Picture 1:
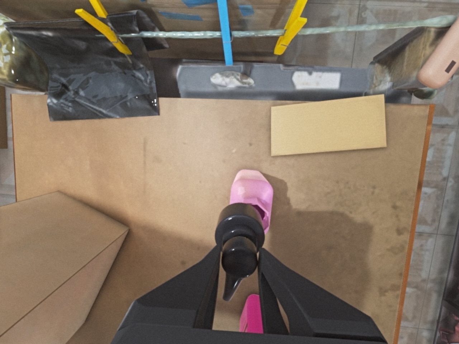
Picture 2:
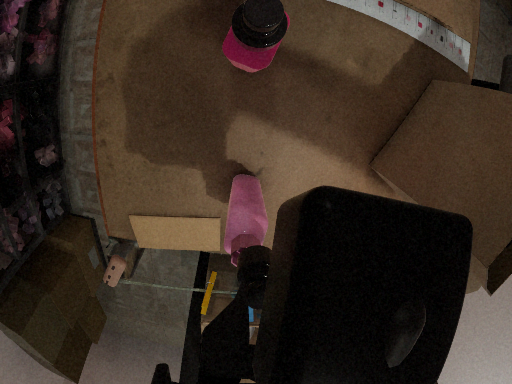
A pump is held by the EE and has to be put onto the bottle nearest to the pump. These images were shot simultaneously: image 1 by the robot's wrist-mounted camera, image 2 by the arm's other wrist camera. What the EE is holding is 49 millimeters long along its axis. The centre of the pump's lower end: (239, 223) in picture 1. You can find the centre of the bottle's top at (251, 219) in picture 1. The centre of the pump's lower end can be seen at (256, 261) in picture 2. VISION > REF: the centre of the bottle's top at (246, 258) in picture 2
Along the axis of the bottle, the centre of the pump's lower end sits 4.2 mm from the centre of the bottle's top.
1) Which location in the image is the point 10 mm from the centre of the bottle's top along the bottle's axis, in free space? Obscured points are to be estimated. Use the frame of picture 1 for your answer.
(251, 224)
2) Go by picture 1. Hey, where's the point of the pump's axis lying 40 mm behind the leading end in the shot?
(239, 254)
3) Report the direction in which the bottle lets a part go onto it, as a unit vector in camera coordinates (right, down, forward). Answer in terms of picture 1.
[0.07, -0.11, 0.99]
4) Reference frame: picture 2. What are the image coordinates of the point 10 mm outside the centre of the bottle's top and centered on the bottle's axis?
(246, 266)
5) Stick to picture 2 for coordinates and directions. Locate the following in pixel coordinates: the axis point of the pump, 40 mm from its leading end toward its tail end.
(259, 292)
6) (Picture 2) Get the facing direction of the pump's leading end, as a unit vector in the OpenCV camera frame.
[-0.06, -0.35, 0.94]
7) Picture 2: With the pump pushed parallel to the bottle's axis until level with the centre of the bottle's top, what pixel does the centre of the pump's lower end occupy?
(256, 258)
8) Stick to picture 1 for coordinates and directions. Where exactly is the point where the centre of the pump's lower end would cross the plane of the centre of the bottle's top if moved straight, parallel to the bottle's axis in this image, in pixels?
(239, 221)
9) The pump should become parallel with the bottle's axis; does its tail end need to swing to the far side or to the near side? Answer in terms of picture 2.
Far side
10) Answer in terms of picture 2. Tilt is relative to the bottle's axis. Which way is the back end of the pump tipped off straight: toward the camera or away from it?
The back end is tipped toward the camera.
